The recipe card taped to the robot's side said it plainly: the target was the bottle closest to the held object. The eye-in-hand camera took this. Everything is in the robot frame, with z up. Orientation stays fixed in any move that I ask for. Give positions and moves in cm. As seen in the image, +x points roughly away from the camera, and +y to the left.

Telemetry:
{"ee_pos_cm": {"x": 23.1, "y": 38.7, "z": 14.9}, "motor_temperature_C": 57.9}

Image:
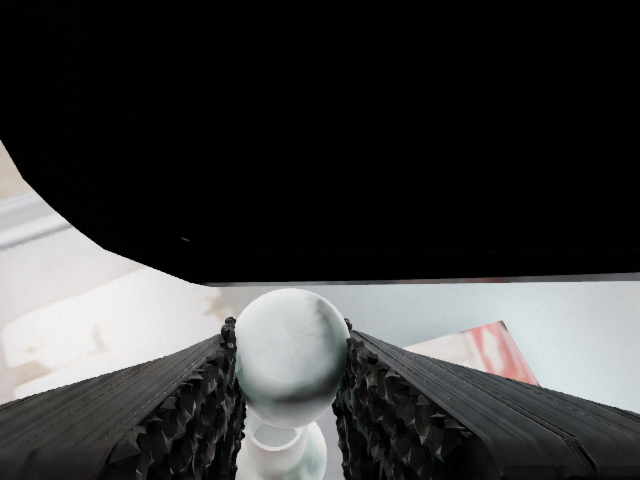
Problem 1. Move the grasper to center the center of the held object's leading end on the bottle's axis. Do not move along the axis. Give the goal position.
{"x": 22.9, "y": 39.0, "z": 14.9}
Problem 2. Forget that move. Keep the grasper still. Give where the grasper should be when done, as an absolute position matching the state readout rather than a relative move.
{"x": 23.1, "y": 38.7, "z": 14.9}
